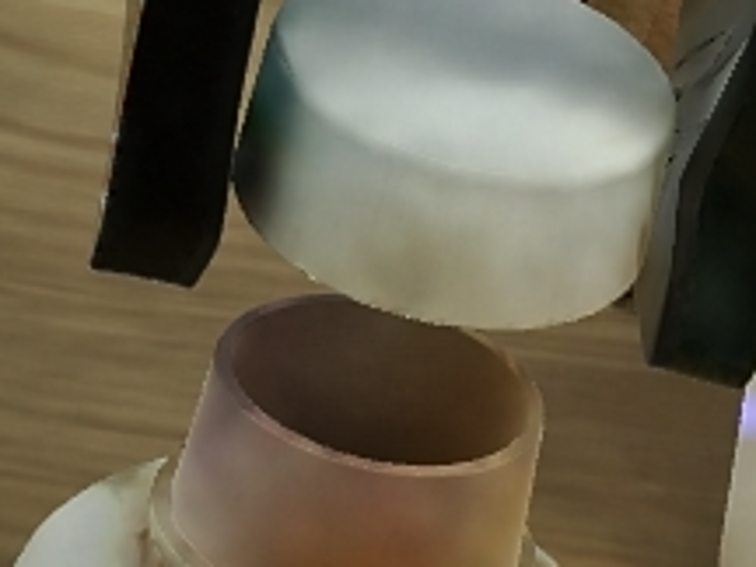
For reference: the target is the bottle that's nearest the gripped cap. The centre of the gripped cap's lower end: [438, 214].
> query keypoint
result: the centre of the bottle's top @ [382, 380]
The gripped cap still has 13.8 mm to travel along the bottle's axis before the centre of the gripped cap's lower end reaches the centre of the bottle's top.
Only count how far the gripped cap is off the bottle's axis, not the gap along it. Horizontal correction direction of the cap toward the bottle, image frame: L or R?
L
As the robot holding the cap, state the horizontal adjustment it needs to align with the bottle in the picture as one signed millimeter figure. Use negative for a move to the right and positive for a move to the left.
+0.9 mm
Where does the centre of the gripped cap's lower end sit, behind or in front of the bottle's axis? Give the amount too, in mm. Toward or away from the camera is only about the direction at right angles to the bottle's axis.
In front, 1.5 mm
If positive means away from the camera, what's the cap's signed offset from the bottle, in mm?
-1.5 mm
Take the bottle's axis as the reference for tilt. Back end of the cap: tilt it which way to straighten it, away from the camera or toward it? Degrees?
Away from the camera, 2.7°
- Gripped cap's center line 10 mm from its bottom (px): [472, 82]
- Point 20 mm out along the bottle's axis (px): [447, 116]
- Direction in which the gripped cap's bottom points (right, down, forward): [-0.27, 0.86, 0.44]
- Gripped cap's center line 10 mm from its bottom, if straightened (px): [472, 78]
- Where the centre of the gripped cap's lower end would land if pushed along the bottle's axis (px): [393, 395]
